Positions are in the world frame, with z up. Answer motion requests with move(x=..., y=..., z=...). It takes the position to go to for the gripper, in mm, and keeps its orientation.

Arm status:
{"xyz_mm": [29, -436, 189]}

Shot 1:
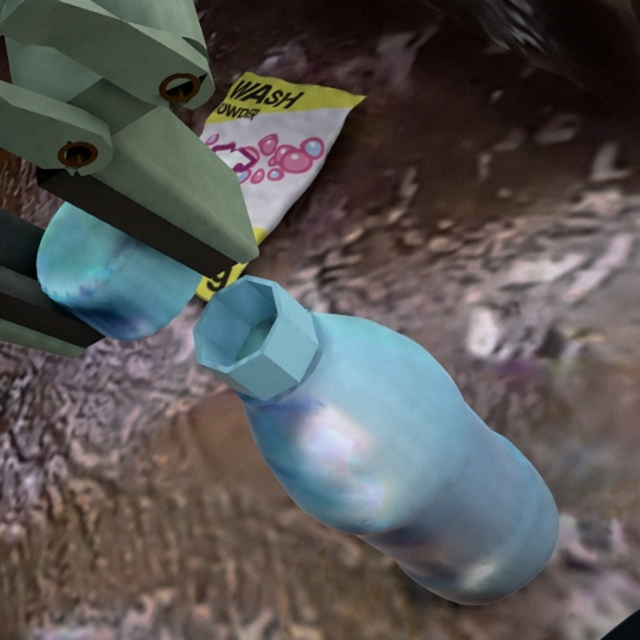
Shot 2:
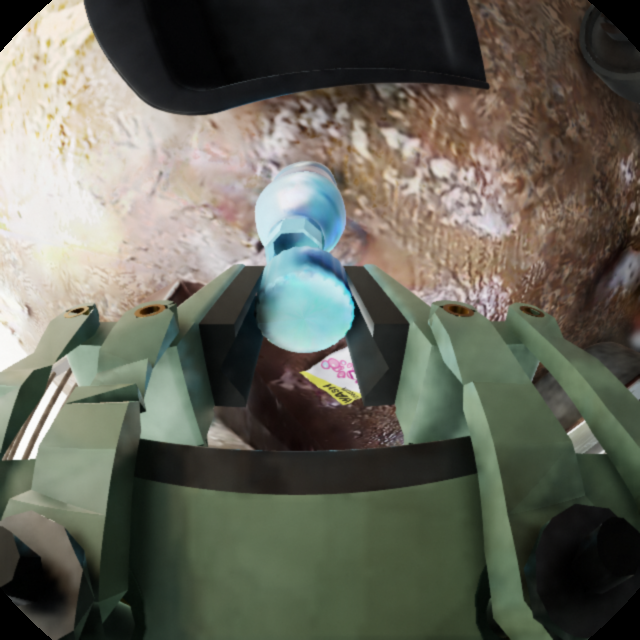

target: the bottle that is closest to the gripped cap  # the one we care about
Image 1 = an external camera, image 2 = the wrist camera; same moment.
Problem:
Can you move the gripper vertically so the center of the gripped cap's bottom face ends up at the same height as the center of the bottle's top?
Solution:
move(x=29, y=-436, z=164)

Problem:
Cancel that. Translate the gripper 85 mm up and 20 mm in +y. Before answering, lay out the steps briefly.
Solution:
Now at [29, -436, 189]
Move by [0, 20, 85]
x: 29 + 0 = 29
y: -436 + 20 = -416
z: 189 + 85 = 274
Final answer: move(x=29, y=-416, z=274)
